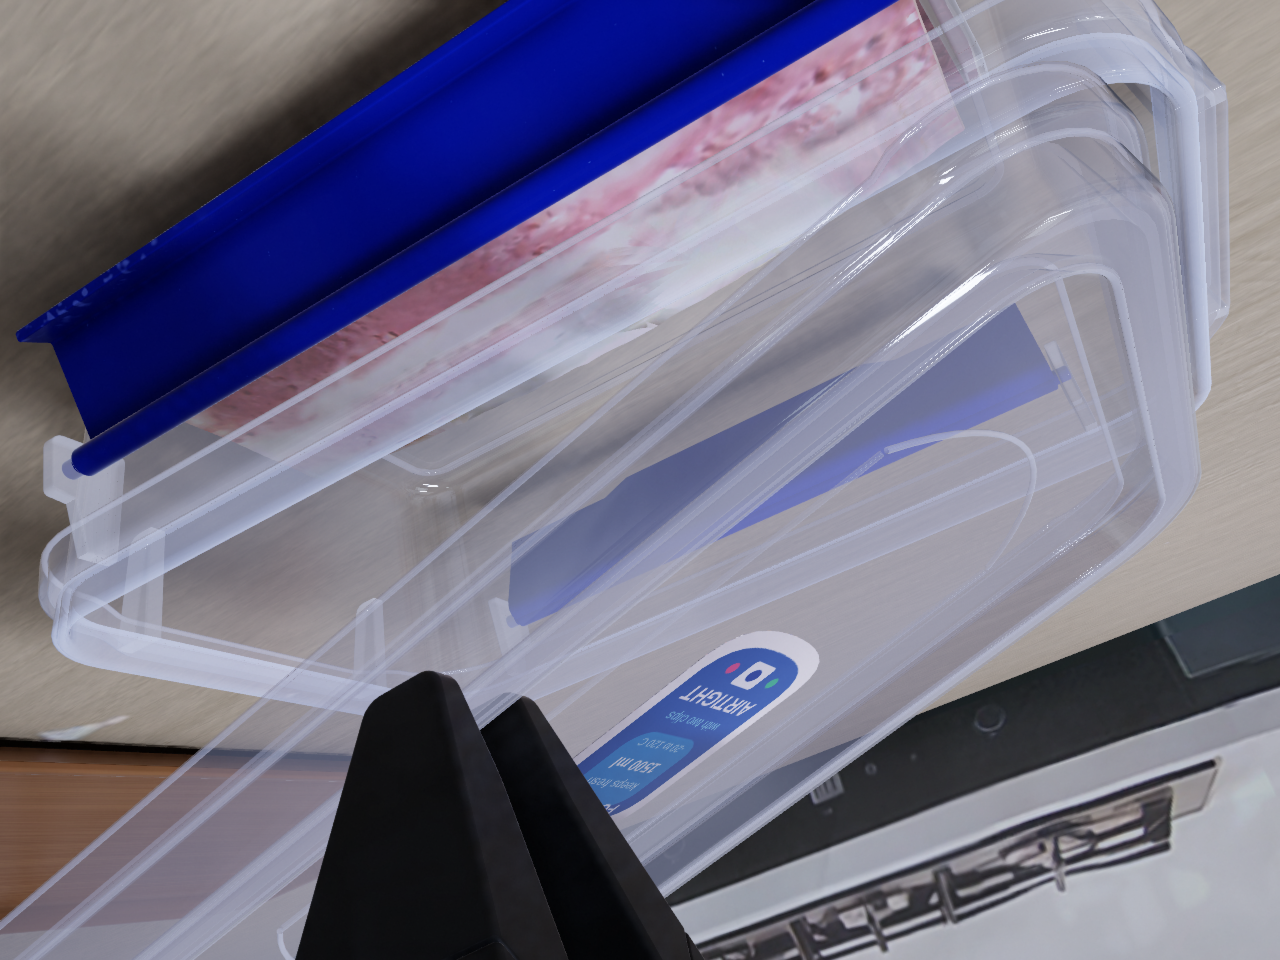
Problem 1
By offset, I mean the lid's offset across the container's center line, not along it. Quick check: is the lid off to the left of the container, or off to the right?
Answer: It's off to the left.
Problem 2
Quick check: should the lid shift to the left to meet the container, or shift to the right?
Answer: It should shift to the right.
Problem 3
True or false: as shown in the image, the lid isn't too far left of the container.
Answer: False
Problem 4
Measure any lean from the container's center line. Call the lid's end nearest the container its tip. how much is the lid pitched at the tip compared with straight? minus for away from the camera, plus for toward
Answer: -6°
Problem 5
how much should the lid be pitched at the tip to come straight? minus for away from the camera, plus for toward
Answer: +6°
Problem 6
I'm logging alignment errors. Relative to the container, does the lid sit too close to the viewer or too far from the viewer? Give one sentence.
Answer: It sits too close to the viewer.
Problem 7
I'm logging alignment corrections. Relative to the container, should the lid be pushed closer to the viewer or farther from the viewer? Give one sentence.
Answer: It should be pushed farther from the viewer.
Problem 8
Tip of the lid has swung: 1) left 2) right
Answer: 1
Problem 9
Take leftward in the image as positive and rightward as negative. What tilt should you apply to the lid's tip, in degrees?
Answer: -15°
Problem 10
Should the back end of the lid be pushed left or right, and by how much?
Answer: Left, 15°
